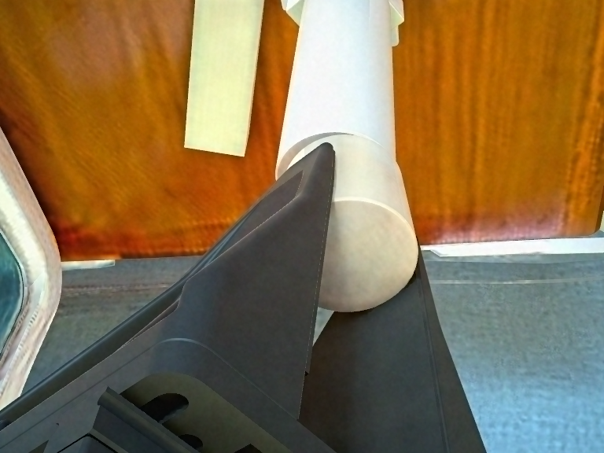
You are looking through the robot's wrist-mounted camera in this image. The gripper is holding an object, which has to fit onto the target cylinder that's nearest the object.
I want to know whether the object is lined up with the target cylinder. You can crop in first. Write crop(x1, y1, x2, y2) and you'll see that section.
crop(240, 90, 480, 330)
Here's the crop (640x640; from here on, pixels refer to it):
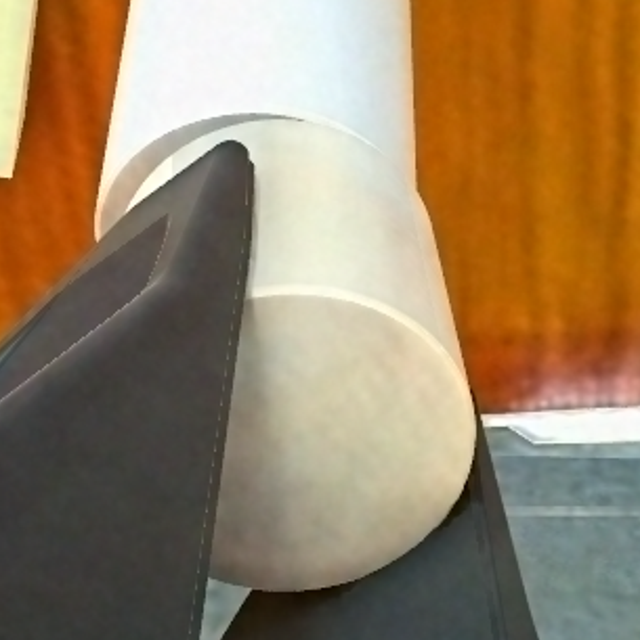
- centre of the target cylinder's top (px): (254, 241)
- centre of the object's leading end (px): (274, 260)
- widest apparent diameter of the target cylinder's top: 324 px
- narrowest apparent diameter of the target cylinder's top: 246 px
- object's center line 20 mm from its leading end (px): (285, 378)
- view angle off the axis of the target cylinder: 39°
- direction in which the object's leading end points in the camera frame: [0.00, -0.54, 0.84]
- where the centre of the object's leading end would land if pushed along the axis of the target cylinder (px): (274, 240)
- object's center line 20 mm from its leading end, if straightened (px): (267, 412)
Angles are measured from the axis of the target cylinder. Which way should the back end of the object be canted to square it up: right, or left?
It should be canted left.
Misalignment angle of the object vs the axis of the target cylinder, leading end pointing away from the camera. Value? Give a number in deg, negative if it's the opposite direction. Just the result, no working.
11
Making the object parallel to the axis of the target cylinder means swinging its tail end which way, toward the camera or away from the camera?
away
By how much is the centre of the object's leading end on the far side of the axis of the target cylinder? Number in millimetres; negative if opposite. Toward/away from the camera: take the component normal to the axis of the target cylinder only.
0
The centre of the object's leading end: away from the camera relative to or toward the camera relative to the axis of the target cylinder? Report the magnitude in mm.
0 mm
